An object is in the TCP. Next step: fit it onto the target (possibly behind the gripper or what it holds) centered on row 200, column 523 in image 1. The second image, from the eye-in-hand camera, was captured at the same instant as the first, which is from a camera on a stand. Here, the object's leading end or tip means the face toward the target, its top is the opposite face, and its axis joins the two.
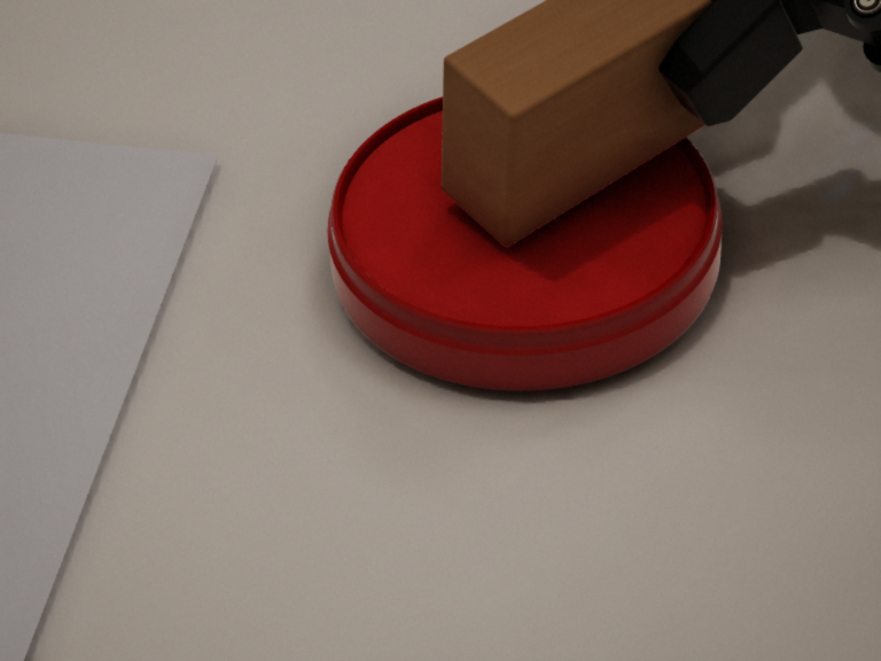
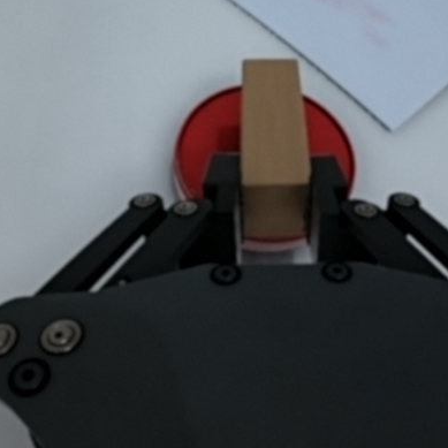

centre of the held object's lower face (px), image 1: [576, 156]
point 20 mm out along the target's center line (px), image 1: [520, 102]
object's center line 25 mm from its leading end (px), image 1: [586, 44]
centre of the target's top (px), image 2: [268, 150]
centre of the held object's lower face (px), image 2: [270, 173]
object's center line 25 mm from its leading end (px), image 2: [272, 123]
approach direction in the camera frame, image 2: [-0.17, 0.47, 0.87]
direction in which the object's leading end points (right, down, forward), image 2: [-0.03, 0.50, 0.87]
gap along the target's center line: 3.1 mm
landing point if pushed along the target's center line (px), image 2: [268, 178]
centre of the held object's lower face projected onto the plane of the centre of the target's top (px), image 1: [576, 171]
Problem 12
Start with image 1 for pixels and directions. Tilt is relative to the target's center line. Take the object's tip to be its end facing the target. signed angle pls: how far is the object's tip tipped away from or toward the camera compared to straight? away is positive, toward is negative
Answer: +7°
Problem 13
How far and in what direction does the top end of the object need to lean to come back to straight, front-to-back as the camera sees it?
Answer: 7° away from the camera
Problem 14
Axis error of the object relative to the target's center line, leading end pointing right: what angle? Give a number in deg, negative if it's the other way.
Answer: -4
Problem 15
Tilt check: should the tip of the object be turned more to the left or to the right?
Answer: right
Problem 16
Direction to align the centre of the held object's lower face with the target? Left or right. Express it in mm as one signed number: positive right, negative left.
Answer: -8.8
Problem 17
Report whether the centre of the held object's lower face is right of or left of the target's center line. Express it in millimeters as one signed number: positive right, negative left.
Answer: +8.8
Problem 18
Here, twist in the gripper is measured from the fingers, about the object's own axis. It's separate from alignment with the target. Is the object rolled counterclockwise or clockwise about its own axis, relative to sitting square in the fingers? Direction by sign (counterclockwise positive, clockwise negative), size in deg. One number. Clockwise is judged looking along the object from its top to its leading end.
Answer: +1
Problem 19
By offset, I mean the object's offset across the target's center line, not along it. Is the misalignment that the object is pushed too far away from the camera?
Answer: Yes
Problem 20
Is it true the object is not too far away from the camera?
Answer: No
